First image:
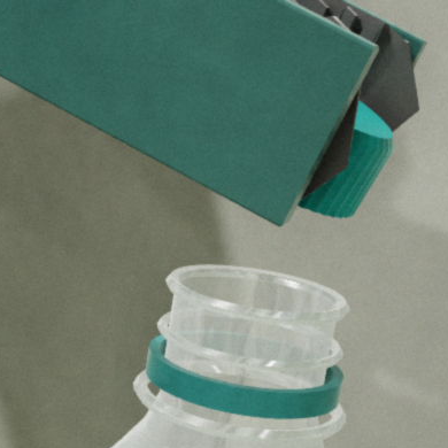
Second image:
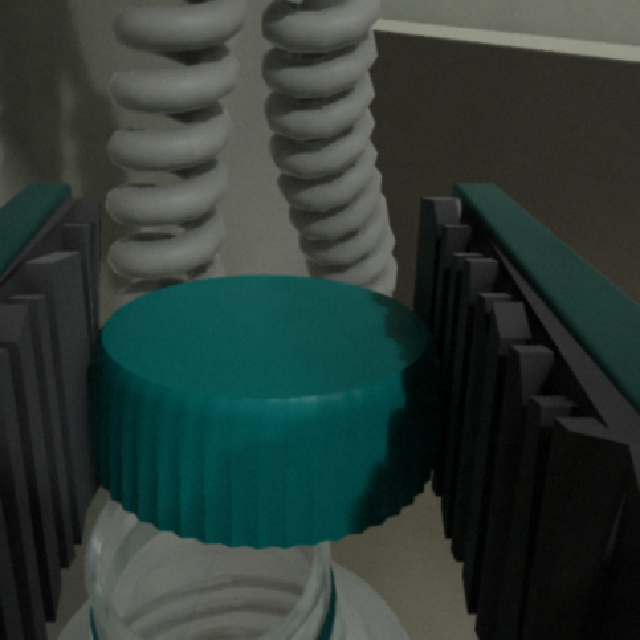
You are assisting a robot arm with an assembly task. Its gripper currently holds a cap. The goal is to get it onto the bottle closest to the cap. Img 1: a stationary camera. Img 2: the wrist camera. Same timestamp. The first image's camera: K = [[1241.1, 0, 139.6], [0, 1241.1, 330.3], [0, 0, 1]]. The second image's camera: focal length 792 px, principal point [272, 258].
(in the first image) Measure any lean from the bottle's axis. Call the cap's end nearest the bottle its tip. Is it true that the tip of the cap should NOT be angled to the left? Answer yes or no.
yes
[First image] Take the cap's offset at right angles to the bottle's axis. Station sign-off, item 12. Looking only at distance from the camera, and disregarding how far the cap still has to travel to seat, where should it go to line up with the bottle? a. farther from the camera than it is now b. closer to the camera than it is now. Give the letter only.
a
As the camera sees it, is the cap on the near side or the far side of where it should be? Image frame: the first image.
the near side
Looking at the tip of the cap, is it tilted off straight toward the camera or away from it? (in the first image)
Away
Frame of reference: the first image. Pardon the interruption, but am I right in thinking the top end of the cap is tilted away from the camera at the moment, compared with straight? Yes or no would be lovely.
No
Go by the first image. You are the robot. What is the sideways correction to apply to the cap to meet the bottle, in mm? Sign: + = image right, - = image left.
+3 mm
